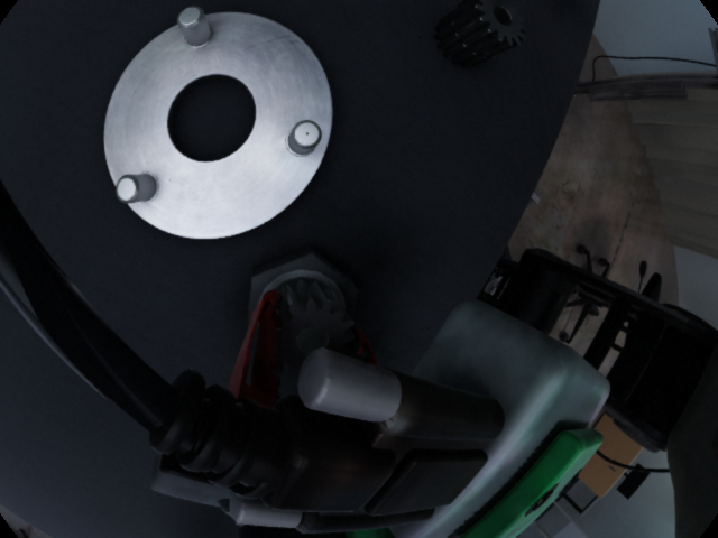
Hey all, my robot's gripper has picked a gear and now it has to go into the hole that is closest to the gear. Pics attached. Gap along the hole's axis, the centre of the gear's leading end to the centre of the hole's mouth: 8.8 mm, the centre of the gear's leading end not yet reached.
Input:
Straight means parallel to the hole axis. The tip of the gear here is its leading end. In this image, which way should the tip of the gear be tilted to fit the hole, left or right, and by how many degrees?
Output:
Right, 3 degrees
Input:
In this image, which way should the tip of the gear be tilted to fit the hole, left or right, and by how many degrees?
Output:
Right, 3 degrees
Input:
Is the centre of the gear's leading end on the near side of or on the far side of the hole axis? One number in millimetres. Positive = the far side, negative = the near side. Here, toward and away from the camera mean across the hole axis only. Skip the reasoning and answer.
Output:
-2.2
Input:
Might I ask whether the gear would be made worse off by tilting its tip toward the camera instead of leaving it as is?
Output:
Yes
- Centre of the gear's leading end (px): (302, 316)
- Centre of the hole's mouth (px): (302, 313)
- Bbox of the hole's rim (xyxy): [264, 277, 339, 346]
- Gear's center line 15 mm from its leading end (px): (308, 329)
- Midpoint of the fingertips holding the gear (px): (310, 317)
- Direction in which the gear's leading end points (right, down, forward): [-0.35, -0.30, 0.89]
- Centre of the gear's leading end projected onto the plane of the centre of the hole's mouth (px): (300, 310)
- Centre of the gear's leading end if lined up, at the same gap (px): (303, 319)
